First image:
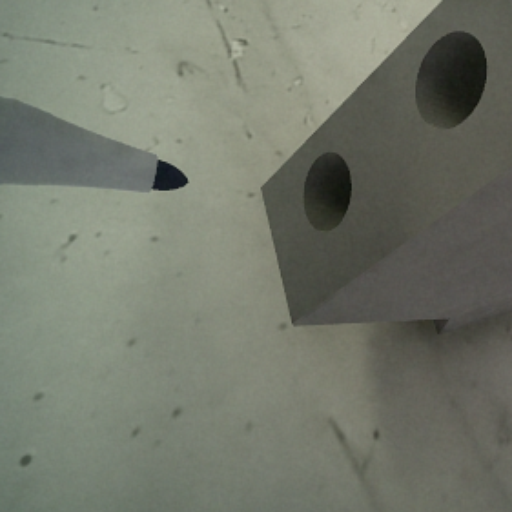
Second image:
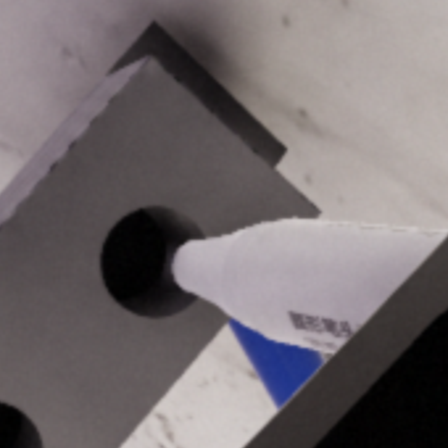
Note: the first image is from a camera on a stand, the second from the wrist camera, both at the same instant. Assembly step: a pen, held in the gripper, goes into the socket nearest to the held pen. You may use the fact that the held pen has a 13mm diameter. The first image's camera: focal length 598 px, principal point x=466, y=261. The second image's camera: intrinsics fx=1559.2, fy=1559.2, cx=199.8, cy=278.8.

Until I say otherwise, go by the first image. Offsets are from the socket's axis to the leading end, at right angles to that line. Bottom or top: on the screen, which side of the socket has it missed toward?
bottom
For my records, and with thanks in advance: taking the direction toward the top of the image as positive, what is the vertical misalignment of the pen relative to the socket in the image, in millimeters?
-1.7 mm
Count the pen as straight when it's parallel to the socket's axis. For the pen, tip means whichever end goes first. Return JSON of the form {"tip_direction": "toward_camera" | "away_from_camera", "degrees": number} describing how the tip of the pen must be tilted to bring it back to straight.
{"tip_direction": "away_from_camera", "degrees": 15}
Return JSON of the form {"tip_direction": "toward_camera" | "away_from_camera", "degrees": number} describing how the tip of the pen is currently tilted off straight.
{"tip_direction": "toward_camera", "degrees": 15}
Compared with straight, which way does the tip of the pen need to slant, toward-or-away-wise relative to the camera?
Away from the camera
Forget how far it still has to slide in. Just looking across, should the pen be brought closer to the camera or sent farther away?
farther away
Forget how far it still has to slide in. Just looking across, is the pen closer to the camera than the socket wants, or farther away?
closer
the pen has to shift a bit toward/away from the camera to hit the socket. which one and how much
away, 2.0 mm
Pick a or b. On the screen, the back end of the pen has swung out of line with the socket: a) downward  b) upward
b
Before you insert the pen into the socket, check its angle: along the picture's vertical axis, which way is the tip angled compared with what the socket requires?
Down
